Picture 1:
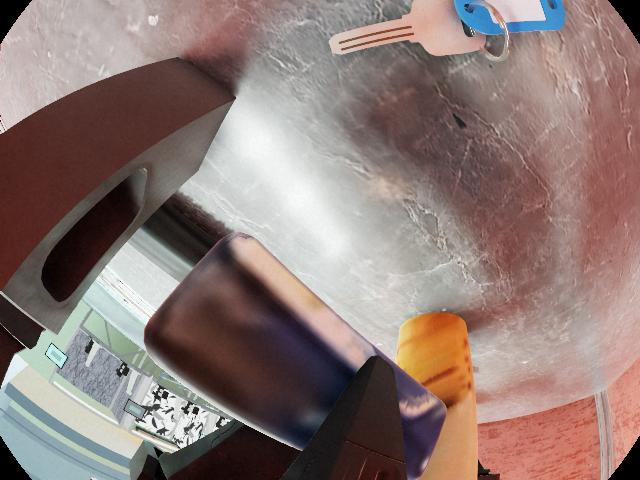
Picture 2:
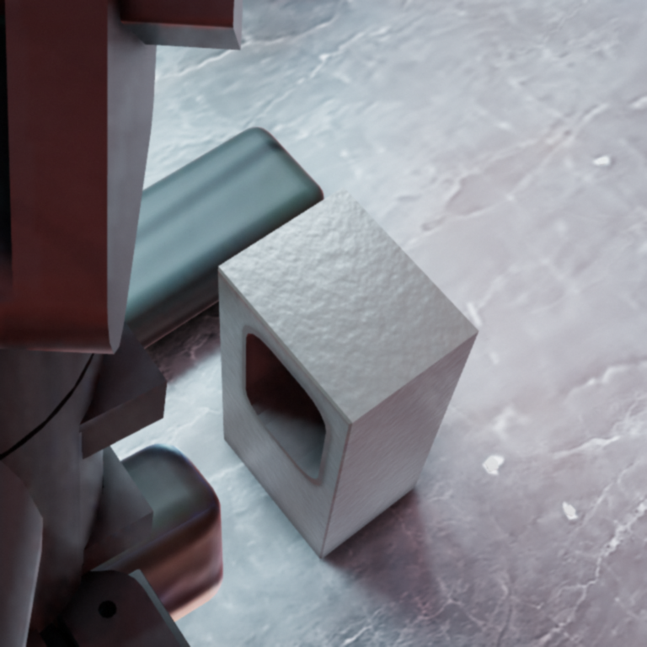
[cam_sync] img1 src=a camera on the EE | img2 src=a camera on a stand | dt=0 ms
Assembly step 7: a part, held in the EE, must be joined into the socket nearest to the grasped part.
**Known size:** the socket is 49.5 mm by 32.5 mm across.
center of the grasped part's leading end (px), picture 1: (183, 280)
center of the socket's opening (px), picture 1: (98, 234)
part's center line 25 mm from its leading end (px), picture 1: (247, 336)
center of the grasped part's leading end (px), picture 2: (204, 510)
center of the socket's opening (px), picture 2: (283, 409)
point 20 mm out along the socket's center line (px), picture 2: (221, 452)
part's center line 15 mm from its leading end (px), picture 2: (152, 540)
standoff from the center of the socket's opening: 32.2 mm
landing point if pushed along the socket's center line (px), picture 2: (304, 438)
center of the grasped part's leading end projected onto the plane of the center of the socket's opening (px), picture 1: (101, 214)
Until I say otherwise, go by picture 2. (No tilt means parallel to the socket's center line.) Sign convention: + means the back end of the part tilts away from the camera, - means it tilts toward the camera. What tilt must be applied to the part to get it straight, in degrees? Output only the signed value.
+7
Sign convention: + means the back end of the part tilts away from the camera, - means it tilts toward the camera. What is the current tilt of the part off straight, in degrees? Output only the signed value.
-7
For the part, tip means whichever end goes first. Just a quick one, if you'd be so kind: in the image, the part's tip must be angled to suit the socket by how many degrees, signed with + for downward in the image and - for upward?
-6°
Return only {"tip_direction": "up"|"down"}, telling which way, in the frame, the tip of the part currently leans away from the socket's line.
{"tip_direction": "down"}
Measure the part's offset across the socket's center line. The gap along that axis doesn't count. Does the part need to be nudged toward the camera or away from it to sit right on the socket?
Away from it
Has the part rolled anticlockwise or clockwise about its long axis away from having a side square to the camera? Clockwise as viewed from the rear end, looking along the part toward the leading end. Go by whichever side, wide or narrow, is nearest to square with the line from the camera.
anticlockwise
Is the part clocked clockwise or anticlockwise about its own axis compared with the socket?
anticlockwise
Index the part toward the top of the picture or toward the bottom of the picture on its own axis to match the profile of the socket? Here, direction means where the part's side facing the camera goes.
down
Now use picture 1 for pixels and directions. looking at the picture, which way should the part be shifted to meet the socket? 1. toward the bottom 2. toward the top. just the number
1
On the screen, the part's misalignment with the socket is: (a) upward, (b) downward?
(a) upward
